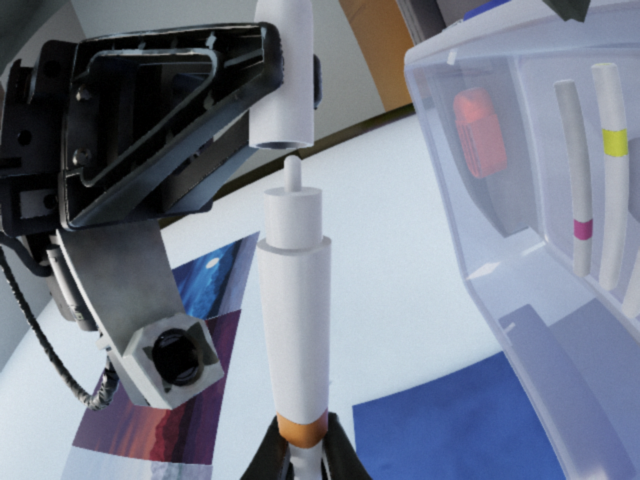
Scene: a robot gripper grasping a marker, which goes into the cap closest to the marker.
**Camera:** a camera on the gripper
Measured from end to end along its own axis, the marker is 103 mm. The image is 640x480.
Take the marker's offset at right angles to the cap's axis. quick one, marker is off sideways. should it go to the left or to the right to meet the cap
to the left
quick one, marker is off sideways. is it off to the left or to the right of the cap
to the right
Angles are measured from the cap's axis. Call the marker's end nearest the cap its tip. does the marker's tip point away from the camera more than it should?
no
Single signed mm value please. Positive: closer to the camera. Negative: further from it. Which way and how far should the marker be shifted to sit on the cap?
-13.2
